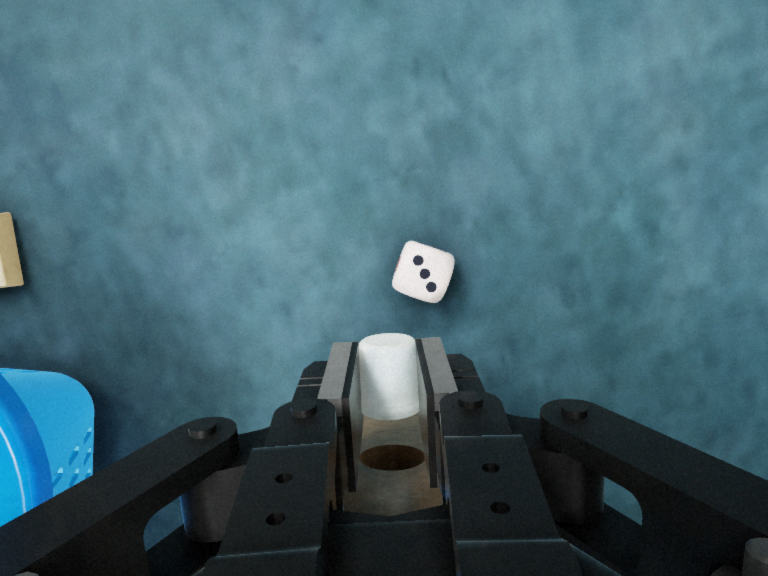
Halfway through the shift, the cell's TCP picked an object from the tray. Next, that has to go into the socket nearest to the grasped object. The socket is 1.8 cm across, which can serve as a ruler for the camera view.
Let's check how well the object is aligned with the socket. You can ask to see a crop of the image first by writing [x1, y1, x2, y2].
[290, 320, 500, 530]
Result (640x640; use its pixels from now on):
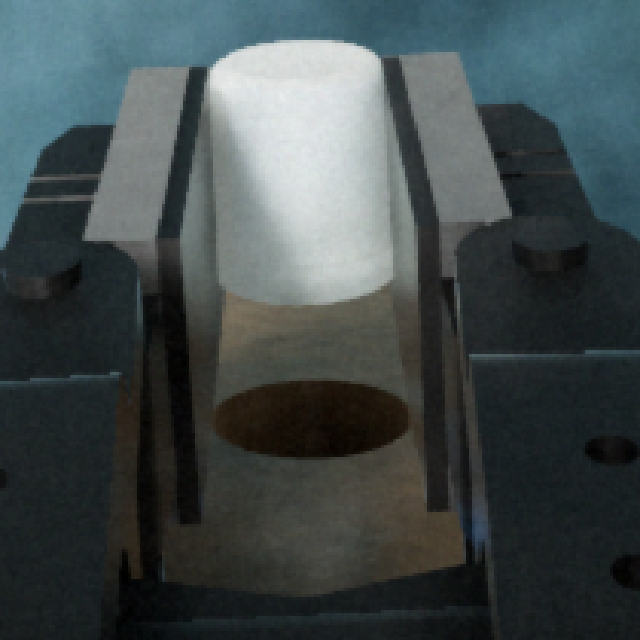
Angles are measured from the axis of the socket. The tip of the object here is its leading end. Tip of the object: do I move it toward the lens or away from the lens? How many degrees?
Toward the lens, 5°
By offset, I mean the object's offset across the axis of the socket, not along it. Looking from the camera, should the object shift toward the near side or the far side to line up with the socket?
Far side
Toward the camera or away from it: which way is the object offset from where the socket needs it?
Toward
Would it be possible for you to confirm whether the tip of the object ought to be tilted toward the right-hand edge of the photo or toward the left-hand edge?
It ought to be tilted toward the left-hand edge.
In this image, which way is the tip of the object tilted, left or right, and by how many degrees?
Right, 2 degrees
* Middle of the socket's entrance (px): [312, 417]
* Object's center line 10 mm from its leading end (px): [301, 158]
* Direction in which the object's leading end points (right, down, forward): [0.05, 0.98, 0.18]
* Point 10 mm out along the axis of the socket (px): [310, 308]
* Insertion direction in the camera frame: [0.02, 0.99, 0.10]
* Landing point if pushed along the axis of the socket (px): [310, 432]
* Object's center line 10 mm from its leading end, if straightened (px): [304, 155]
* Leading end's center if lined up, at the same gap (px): [308, 256]
